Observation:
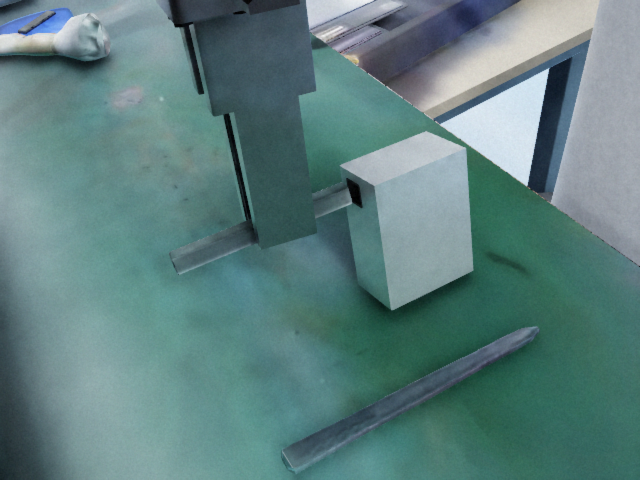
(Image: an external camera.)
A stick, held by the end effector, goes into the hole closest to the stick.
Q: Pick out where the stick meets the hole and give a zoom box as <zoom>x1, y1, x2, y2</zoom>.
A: <zoom>300, 140, 400, 240</zoom>
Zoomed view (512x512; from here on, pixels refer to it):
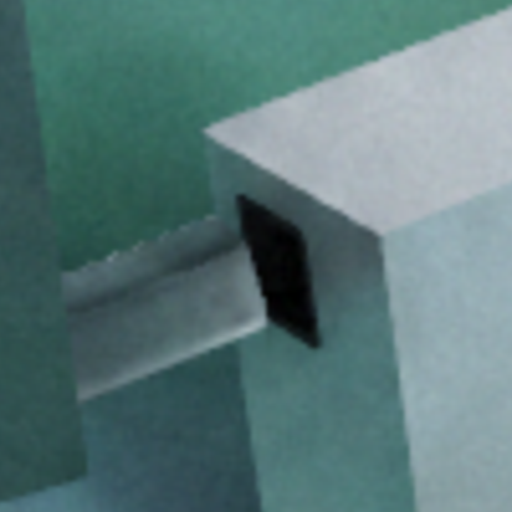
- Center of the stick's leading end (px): (244, 268)
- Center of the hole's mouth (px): (278, 271)
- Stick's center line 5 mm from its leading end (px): (161, 302)
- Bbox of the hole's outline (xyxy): [243, 205, 313, 338]
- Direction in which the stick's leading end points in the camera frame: [0.91, -0.38, 0.16]
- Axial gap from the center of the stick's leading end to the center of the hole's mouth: 1 mm
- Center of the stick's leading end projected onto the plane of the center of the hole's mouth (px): (260, 262)
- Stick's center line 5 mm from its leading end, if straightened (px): (166, 300)
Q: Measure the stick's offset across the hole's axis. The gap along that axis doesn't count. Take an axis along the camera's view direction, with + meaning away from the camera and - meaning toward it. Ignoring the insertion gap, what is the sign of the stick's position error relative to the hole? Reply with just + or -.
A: +
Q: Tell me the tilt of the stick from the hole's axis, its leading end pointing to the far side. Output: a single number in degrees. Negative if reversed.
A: -11.9
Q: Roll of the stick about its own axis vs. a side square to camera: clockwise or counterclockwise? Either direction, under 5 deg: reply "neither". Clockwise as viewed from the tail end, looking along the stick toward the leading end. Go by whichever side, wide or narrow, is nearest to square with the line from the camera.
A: Clockwise
